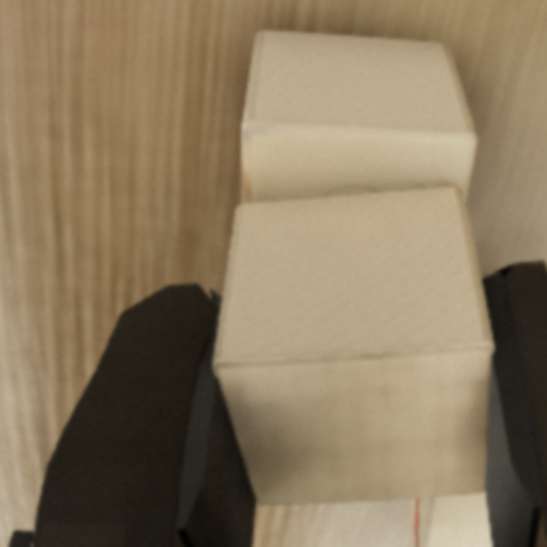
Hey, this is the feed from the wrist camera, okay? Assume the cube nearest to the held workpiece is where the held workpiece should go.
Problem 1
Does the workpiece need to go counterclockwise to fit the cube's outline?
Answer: No
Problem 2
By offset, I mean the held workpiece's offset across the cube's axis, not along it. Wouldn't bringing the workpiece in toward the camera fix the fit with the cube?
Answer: Yes
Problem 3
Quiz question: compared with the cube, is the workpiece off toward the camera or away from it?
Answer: Away from it
